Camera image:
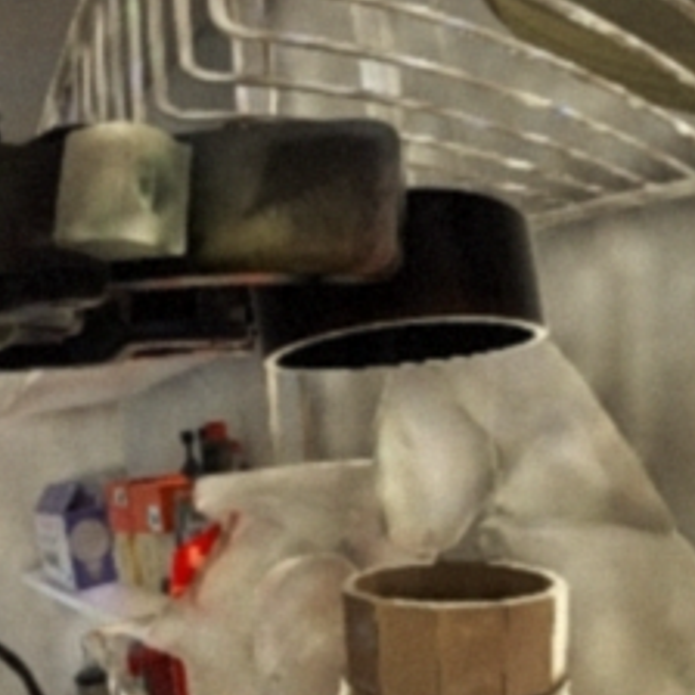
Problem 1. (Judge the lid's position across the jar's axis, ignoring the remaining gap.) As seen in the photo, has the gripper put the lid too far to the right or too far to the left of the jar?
It has put it too far to the left.
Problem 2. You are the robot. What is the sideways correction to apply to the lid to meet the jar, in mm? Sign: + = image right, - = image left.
+6 mm
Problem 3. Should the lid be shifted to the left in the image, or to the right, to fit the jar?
It should be shifted to the right.
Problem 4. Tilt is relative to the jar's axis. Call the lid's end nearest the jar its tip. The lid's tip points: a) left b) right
b
